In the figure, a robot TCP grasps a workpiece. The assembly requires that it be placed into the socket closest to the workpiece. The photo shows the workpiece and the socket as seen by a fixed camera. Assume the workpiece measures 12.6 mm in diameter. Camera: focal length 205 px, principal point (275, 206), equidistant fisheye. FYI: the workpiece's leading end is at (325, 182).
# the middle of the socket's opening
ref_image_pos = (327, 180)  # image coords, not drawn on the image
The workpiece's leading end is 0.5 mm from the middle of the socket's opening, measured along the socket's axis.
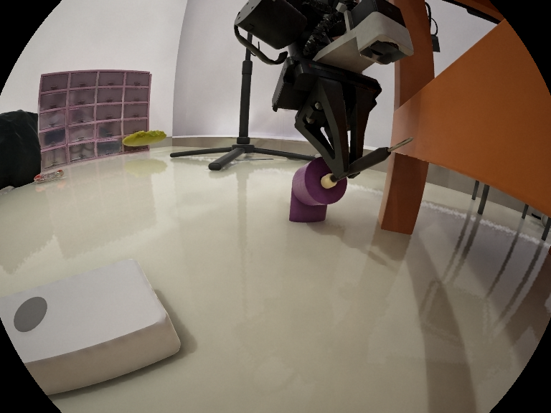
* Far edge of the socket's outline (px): (333, 178)
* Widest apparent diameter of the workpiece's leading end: 13 px
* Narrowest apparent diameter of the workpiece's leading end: 11 px
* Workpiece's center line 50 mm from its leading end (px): (354, 167)
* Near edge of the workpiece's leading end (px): (320, 184)
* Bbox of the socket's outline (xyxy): [319, 172, 333, 187]
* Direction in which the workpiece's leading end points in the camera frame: [-0.24, 0.13, 0.96]
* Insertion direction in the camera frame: [-0.21, 0.02, 0.98]
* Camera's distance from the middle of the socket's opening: 20.7 cm
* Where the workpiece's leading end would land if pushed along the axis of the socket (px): (325, 182)
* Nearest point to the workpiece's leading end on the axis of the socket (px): (327, 179)
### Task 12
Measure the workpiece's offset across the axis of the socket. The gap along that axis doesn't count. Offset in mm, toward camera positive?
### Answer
2 mm
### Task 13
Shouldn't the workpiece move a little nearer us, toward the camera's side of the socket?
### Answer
No
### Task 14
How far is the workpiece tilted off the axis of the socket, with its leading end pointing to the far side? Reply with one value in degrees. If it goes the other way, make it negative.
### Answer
-4
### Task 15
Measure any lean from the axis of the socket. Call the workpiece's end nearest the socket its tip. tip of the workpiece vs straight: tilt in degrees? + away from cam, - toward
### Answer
-4°
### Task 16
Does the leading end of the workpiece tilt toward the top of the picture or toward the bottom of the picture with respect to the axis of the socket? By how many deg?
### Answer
Down, 5°
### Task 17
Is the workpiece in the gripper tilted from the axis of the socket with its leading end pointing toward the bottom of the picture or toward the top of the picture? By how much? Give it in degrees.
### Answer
Down, 5°
